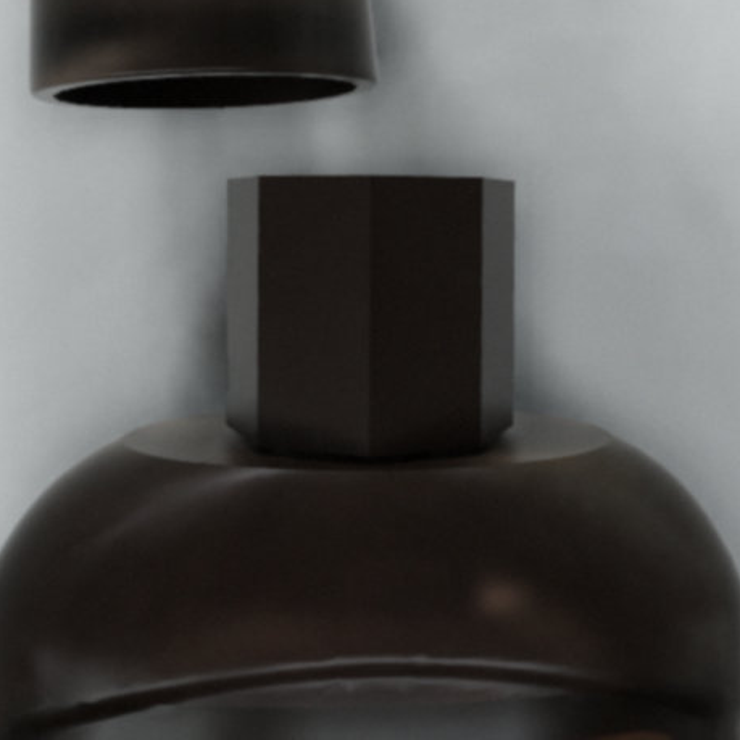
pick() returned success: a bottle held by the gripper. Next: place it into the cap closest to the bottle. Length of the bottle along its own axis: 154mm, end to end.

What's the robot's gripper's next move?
Tilt the bottle's rear end 3° to the right, pivoting on its leading end. Move the bottle 0.0145 m to the left and 0.0031 m away from the viewer. Then slide it straight in.
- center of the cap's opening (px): (208, 92)
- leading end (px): (371, 179)
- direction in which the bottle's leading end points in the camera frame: [0.01, -1.00, -0.01]
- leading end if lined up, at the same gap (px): (213, 187)
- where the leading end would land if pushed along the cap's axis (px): (367, 83)
